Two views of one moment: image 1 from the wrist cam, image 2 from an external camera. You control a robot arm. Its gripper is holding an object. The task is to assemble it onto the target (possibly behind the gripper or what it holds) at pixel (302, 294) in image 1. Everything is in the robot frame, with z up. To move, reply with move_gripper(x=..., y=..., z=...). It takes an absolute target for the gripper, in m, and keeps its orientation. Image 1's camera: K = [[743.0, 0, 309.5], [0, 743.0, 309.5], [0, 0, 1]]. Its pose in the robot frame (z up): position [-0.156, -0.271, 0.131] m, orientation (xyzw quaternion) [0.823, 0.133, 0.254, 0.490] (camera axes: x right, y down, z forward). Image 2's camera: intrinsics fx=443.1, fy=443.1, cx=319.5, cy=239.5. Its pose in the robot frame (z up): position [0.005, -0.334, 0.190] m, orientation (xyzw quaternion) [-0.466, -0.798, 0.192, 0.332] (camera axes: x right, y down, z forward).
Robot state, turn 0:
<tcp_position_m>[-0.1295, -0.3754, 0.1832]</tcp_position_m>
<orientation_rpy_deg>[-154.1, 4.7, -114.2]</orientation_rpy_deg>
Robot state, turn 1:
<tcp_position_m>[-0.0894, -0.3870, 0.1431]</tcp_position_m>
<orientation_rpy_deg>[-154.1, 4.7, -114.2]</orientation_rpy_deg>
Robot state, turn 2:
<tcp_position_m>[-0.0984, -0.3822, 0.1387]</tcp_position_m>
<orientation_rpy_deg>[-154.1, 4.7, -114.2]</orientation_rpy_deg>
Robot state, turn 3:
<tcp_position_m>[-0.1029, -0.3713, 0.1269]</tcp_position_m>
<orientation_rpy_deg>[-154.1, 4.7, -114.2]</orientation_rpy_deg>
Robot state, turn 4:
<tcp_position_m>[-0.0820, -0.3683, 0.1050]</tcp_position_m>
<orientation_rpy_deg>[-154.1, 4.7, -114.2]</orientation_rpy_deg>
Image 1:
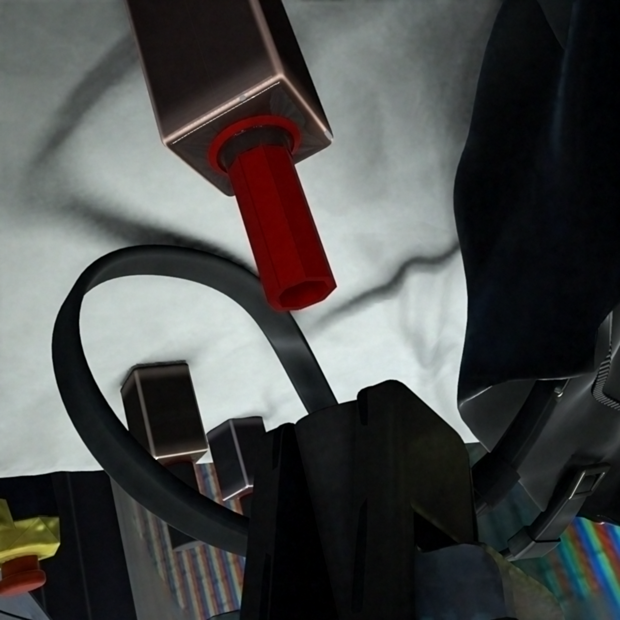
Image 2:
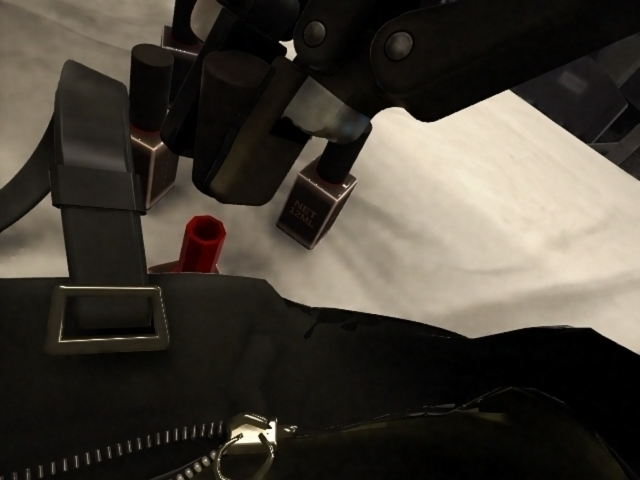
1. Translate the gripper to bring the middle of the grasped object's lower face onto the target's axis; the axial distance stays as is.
move_gripper(x=-0.0820, y=-0.3690, z=0.1050)

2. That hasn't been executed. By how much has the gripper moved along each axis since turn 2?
[0.0164, 0.0139, -0.0337]

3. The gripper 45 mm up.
move_gripper(x=-0.0820, y=-0.3683, z=0.1500)
